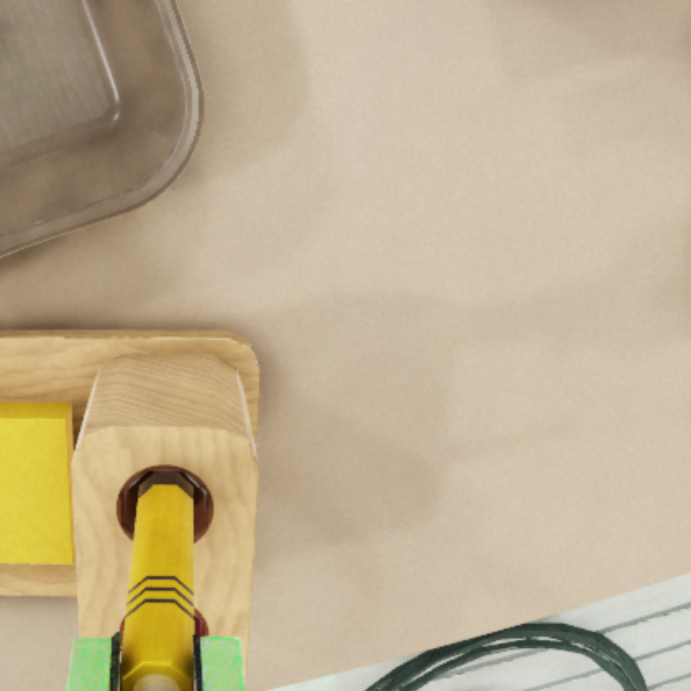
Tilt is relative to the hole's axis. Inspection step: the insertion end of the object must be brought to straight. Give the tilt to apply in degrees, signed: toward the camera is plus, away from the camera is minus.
-2°

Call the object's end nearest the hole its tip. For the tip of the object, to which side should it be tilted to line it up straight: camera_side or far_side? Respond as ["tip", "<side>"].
["tip", "far_side"]

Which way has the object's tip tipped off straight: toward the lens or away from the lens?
Toward the lens, by 2°.

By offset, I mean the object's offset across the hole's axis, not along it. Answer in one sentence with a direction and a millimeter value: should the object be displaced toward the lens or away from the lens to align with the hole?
It should be displaced 5.3 mm away from the lens.
